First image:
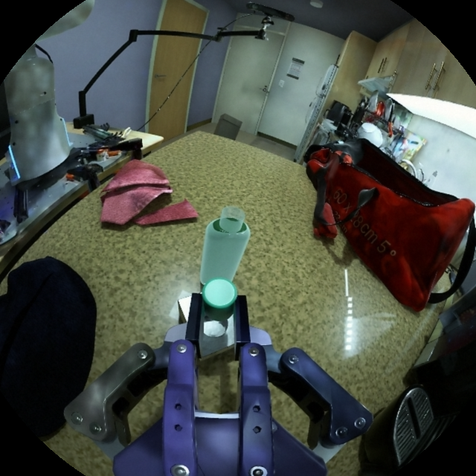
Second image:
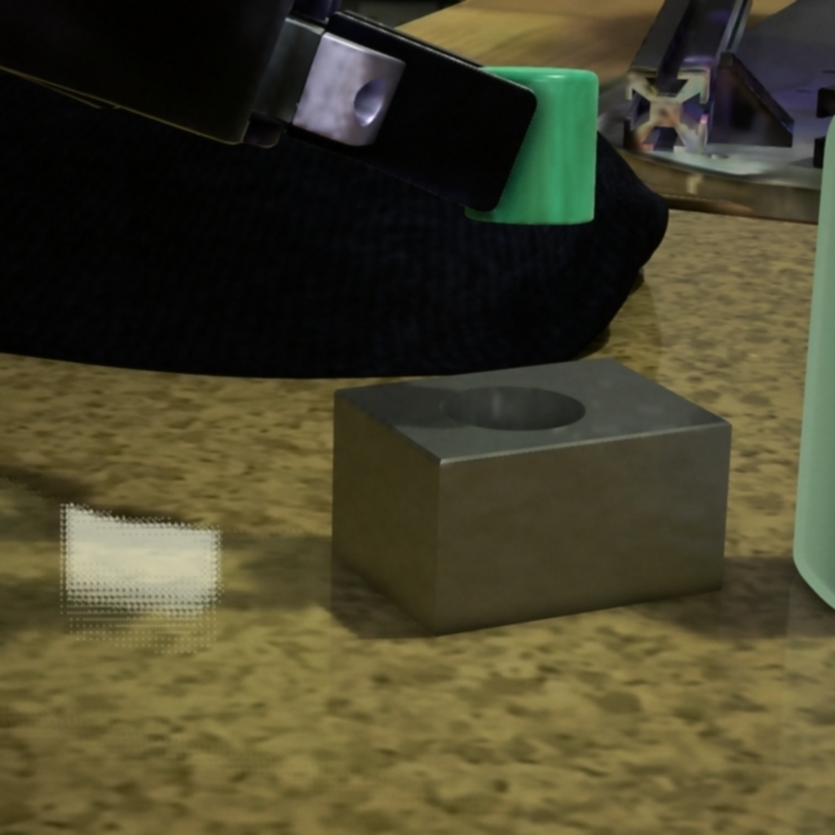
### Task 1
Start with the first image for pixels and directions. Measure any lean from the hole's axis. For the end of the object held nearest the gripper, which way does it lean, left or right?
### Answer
left

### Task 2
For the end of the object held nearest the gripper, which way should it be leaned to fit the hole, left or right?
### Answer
right

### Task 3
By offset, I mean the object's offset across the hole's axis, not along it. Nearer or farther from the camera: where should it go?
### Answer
nearer

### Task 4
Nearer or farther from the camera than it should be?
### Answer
farther

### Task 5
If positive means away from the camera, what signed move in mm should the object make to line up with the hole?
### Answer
-1.5 mm

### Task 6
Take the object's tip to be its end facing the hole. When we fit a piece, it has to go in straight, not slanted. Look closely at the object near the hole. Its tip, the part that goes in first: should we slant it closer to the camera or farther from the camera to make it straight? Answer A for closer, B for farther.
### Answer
A

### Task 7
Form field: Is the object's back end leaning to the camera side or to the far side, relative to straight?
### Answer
The back end leans 2° to the camera side.

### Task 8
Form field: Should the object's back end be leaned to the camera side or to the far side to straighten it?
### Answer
The back end should be leaned 2° to the far side.
